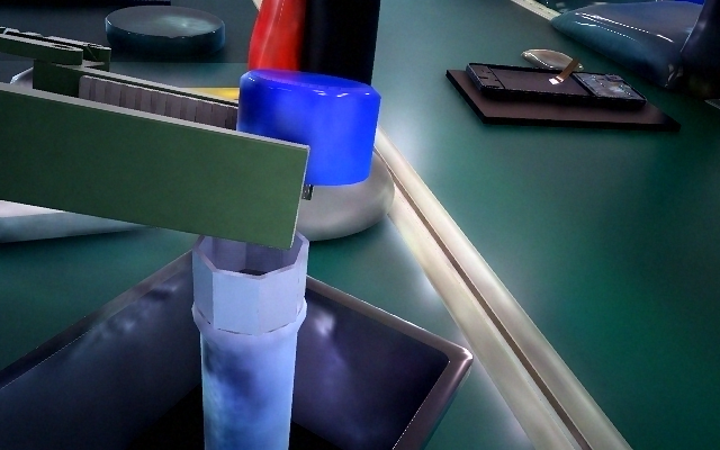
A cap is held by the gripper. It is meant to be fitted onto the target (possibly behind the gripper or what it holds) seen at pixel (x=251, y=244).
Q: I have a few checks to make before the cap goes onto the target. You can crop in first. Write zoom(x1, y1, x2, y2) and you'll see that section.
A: zoom(150, 0, 530, 380)
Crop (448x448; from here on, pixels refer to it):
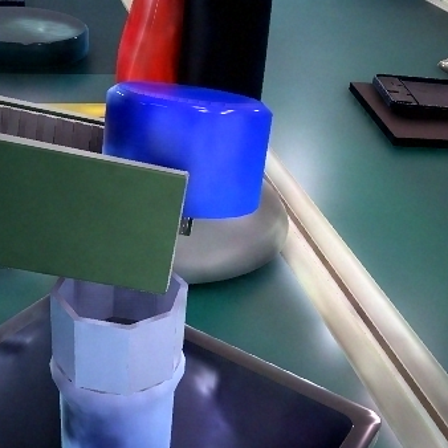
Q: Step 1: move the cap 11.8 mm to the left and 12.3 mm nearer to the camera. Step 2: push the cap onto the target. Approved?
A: Not yet. Tilt the cap's top 3° to the left and 13° nearer to the camera, pivoting on its lower end. Then make that move, and guide it straight on.
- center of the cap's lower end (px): (180, 194)
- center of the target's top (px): (120, 287)
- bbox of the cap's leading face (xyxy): [99, 174, 258, 218]
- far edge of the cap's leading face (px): (177, 176)
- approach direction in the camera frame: [-0.11, 0.84, 0.54]
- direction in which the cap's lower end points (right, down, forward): [-0.14, 0.93, 0.33]
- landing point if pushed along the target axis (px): (175, 259)
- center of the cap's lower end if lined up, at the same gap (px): (121, 219)
